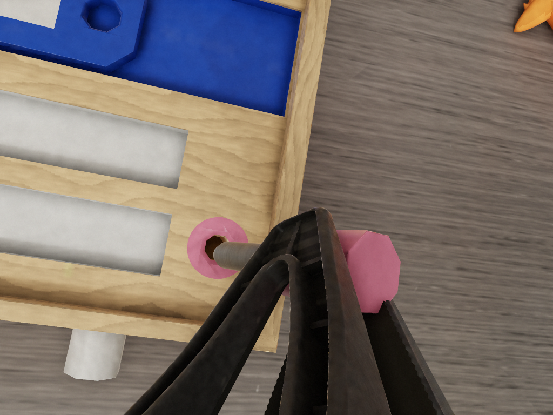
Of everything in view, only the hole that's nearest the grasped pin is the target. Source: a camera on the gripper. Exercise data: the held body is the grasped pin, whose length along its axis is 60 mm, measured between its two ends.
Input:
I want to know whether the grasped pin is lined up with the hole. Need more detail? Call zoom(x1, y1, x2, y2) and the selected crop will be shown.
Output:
zoom(180, 210, 280, 310)
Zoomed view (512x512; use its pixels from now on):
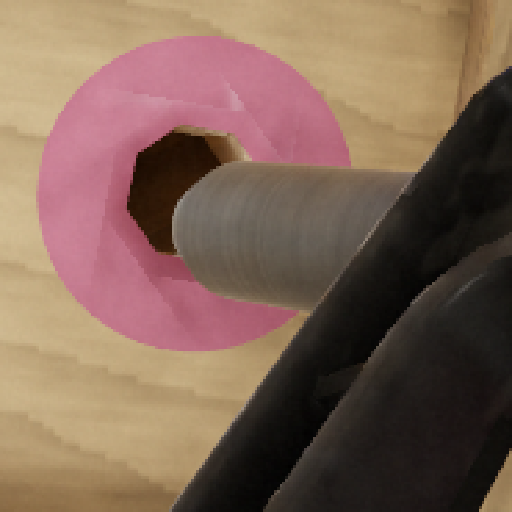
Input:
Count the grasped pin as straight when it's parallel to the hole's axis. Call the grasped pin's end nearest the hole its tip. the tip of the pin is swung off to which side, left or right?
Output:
left
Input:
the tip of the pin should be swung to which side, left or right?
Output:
right
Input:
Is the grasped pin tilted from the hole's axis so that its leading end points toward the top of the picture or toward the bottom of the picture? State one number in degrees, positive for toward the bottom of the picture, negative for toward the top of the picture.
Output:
-3
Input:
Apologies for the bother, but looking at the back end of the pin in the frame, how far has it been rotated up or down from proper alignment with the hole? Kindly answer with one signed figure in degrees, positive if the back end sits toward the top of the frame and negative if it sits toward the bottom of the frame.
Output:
-3°
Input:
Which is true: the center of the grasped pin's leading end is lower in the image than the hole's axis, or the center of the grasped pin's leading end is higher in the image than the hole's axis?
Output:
Lower
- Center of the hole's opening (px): (197, 192)
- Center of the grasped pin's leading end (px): (208, 225)
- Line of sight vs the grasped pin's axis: 29°
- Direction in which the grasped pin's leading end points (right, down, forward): [-0.59, 0.03, 0.81]
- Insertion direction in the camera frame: [-0.21, 0.09, 0.97]
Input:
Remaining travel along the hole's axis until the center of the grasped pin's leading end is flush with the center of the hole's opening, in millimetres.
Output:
Unclear from nearly end-on: roughly 13 to 29 mm. A side view would settle it.
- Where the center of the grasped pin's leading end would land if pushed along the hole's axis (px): (181, 220)
